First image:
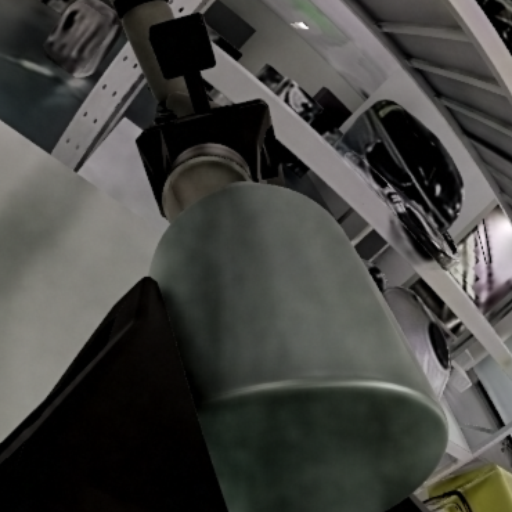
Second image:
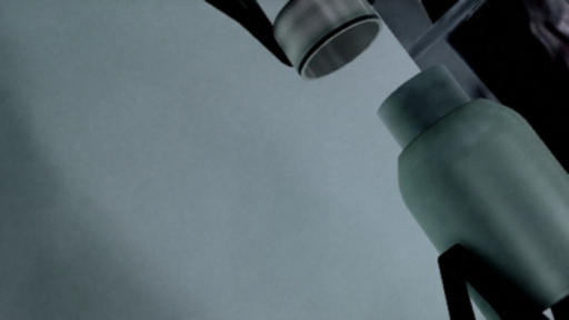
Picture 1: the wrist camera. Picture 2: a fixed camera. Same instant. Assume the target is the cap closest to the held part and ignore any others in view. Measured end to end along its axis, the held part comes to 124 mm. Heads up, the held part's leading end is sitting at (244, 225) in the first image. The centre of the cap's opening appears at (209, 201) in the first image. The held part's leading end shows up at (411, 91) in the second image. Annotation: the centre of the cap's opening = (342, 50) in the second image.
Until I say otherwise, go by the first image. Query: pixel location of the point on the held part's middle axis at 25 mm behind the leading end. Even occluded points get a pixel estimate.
(248, 253)

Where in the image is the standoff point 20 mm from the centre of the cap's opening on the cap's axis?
(208, 217)

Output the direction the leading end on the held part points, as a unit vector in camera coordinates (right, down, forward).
[-0.03, -0.51, 0.86]

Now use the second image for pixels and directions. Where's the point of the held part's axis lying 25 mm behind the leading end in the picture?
(440, 129)

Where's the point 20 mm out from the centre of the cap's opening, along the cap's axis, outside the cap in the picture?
(362, 80)

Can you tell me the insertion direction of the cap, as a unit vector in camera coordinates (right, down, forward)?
[-0.52, -0.81, 0.26]

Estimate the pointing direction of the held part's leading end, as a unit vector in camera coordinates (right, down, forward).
[-0.54, -0.80, 0.27]

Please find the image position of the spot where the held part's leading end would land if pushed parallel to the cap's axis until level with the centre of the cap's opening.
(367, 29)

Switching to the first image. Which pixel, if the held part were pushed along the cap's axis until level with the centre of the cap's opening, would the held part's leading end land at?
(239, 192)

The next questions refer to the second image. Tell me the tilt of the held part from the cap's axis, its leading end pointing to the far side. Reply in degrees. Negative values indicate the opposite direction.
0

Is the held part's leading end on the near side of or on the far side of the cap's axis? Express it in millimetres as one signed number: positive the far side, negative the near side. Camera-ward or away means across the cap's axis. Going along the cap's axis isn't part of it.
-3

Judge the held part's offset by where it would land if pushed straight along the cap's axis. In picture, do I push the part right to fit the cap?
No

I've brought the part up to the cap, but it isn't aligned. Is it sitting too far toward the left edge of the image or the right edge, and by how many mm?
The right edge, 17 mm

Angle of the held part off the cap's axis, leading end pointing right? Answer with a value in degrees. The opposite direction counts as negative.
-1

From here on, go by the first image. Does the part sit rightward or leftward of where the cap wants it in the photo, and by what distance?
Rightward, 17 mm

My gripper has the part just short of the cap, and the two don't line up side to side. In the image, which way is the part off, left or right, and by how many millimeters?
Right, 17 mm
